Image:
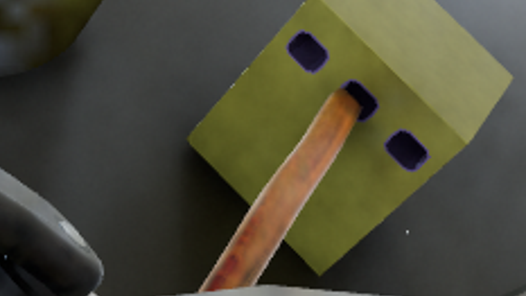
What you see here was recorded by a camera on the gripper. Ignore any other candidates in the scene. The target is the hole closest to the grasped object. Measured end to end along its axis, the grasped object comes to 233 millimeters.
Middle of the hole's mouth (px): [356, 100]
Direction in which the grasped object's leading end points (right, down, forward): [0.32, -0.36, 0.88]
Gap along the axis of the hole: 0.9 mm
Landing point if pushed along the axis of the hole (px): [346, 101]
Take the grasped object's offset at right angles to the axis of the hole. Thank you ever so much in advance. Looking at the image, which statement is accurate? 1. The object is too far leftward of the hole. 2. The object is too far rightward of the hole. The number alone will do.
1
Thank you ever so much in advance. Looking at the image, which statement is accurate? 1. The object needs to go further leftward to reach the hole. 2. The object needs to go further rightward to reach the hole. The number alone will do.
2
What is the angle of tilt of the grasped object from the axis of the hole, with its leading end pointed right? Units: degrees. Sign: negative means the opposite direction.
-7
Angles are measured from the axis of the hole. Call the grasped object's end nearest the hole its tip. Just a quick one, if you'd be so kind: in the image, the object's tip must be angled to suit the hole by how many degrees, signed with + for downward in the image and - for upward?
+2°
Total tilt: 7 degrees
